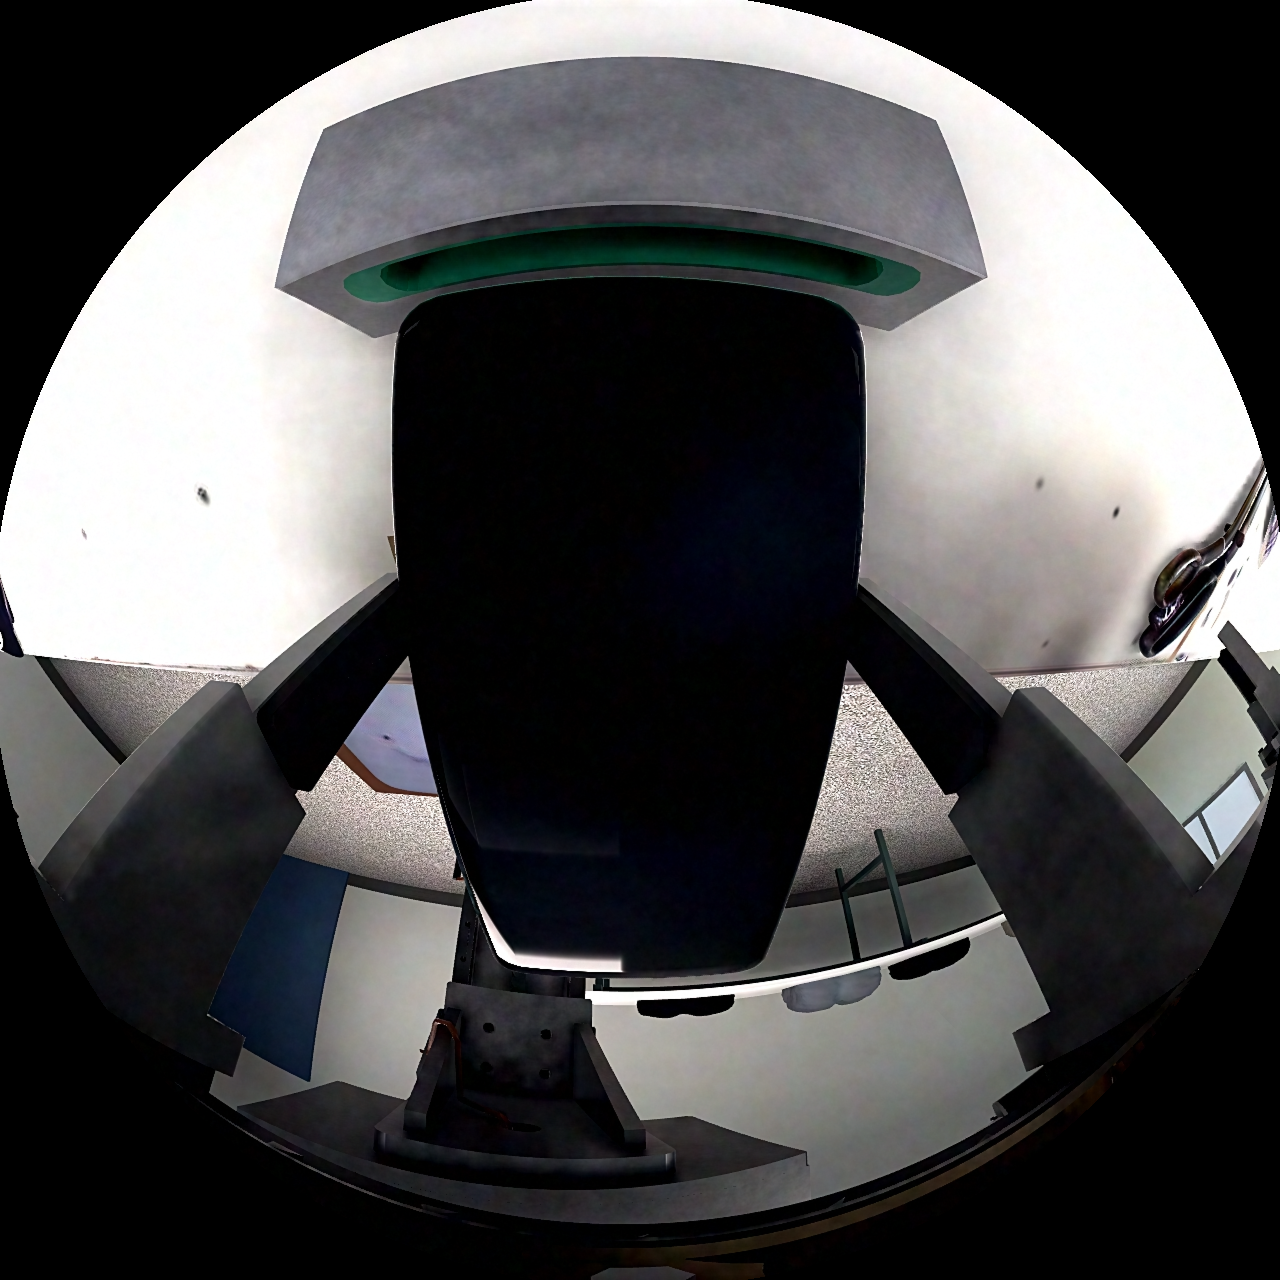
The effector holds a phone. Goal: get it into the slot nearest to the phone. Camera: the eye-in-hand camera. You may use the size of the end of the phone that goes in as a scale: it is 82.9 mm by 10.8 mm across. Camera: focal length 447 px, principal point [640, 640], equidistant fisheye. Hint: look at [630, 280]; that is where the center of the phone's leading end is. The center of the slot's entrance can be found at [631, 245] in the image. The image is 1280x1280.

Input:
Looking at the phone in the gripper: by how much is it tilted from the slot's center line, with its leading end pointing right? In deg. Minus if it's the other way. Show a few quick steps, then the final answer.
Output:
Leading end at [630, 280]
50 mm back along its center line: [627, 561]
If it were straight, that would be at [633, 562]
The difference has a component of 5.4 px left
At about 6.02 px/mm, that's 5.4 / 6.02 = 0.9 mm
Its rear end leans asin(0.9 / 50) = 1° that way, so its leading end points right
Final answer: 1
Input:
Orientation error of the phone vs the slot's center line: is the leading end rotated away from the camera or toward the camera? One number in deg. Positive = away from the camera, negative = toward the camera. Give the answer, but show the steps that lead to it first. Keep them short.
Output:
If it were straight, the phone would be seen about 61° from end-on
It's seen about 62° from end-on
Its rear end leans 62 - 61 = 1° away from the camera, so its leading end points toward the camera
Final answer: -1
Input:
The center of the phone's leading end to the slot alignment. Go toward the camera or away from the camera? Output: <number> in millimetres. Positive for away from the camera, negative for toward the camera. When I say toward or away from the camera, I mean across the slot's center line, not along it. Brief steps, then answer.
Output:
Leading end at [630, 280], slot at [631, 245]
Gap along the axis ≈ 2.8 mm
Pushed straight in, it lands at [630, 267]
Its miss has a component of 22.0 px away from the camera
Scale that way ≈ 2.88 px/mm
Offset = 22.0 / 2.88 = 7.6 mm
Final answer: -7.6
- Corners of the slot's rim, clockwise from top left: [369, 271], [894, 264], [863, 289], [400, 295]
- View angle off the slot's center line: 57 degrees
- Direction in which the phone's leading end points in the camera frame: [0.01, -0.95, -0.31]
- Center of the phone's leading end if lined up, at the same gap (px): [631, 259]
